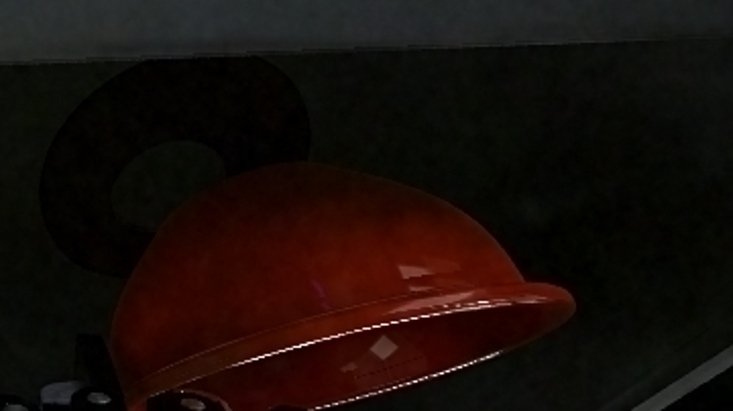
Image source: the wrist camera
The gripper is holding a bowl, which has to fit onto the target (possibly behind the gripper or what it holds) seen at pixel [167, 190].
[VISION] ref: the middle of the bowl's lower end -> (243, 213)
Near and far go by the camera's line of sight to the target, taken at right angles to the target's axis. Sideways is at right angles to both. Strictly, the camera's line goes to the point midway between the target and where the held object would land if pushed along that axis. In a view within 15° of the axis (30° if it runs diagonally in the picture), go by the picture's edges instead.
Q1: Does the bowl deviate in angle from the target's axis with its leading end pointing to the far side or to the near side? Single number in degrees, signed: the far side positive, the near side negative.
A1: -18
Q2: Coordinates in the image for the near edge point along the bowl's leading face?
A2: (225, 175)
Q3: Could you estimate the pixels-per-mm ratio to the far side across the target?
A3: 2.3
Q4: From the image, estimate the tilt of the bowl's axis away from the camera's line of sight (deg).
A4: 66 degrees
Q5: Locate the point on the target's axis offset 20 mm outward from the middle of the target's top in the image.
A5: (185, 231)
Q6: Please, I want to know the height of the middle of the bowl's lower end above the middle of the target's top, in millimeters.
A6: 20.2 mm
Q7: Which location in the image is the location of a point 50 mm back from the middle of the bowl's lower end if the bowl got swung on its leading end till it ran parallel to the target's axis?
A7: (316, 348)
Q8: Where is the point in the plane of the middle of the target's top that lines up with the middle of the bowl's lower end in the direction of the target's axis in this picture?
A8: (221, 172)
